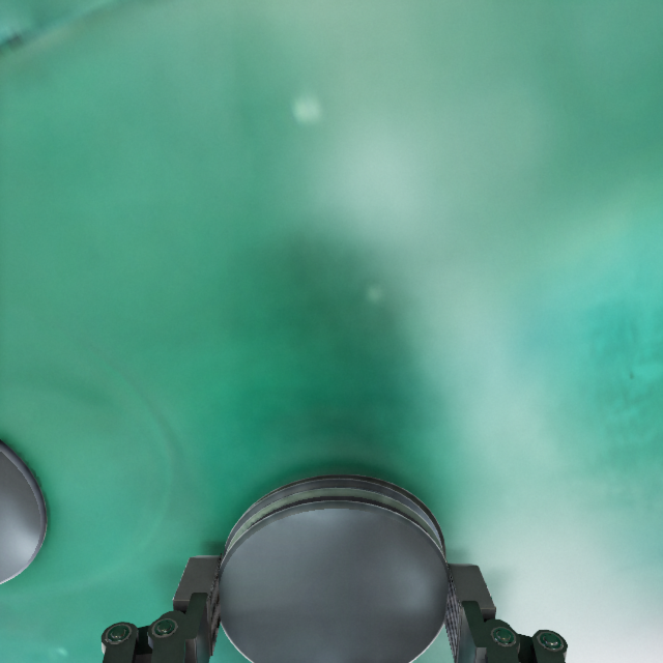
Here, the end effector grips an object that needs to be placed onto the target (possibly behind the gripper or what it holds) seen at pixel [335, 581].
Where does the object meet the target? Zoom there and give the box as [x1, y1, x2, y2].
[70, 293, 440, 663]
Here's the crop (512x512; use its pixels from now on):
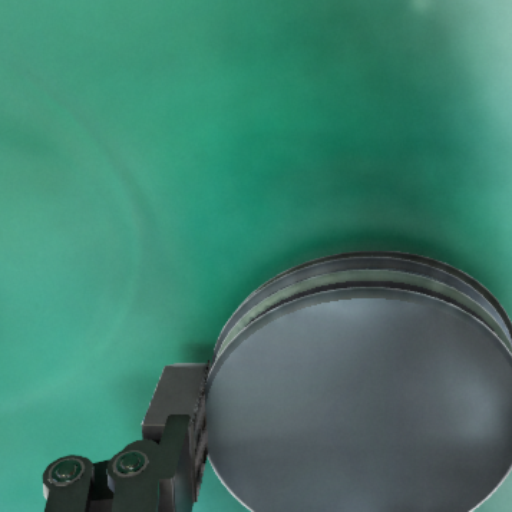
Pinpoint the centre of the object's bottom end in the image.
[364, 417]
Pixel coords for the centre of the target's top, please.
[366, 399]
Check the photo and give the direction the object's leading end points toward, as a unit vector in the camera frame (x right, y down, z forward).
[-0.02, -0.37, 0.93]
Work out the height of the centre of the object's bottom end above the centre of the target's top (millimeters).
7
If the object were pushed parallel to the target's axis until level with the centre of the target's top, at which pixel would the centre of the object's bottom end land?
[363, 389]
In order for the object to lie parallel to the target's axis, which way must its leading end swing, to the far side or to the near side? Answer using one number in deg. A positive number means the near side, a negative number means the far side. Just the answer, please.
3
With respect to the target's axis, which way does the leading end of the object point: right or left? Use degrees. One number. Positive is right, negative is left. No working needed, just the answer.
0
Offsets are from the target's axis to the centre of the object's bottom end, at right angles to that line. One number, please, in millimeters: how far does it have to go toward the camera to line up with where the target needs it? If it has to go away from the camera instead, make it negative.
-3 mm
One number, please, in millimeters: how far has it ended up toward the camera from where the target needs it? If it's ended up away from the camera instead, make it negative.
+3 mm
